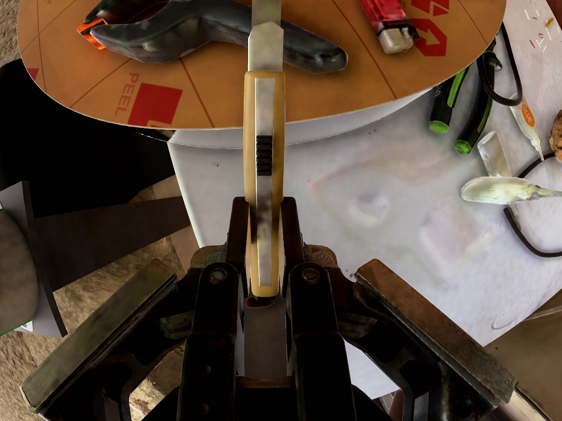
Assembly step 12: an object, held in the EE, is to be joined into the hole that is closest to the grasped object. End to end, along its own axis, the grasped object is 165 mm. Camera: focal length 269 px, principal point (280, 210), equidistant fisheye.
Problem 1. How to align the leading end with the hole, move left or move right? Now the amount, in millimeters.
4 mm left
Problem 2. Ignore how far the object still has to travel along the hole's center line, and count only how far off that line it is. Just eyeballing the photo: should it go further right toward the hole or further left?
It should go further left.
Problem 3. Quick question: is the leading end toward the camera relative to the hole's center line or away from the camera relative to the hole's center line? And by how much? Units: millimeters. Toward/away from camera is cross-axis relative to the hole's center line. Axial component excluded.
1 mm toward
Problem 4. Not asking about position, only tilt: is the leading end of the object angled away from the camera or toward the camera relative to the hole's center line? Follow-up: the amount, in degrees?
14 degrees away
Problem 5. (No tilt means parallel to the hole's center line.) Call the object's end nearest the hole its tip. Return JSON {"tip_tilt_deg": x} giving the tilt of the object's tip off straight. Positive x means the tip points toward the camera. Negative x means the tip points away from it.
{"tip_tilt_deg": -14}
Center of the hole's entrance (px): (260, 301)
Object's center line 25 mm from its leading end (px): (264, 267)
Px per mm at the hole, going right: 1.7
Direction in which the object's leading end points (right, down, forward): [-0.03, 0.82, 0.58]
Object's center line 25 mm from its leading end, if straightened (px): (257, 261)
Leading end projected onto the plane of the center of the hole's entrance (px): (266, 301)
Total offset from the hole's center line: 4 mm
